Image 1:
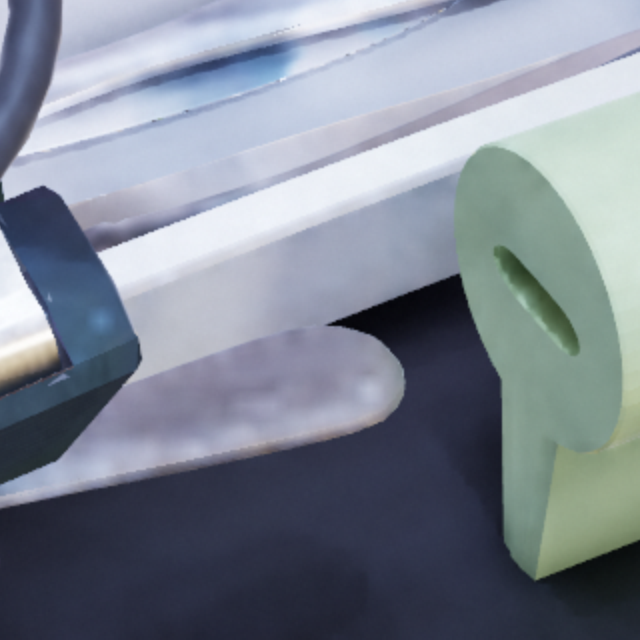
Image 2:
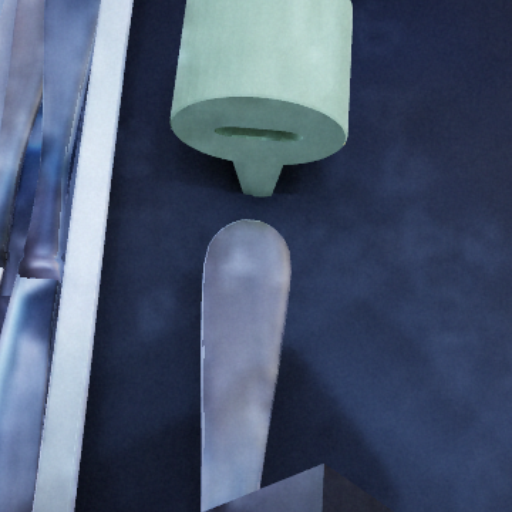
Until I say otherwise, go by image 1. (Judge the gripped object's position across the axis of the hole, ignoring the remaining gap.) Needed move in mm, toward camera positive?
1.1 mm
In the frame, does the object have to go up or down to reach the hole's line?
It has to go up in the frame.
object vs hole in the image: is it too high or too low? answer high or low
low
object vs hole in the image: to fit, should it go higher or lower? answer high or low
high
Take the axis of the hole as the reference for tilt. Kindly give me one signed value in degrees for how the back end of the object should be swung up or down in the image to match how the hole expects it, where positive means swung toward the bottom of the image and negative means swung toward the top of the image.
+4°
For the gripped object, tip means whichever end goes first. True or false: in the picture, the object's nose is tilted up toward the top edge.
False
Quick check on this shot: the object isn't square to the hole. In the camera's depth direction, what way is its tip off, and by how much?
Away from the camera, 5°
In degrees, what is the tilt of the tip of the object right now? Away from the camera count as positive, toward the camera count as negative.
+5°
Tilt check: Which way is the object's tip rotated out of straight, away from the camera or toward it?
The tip is rotated 5° away from the camera.
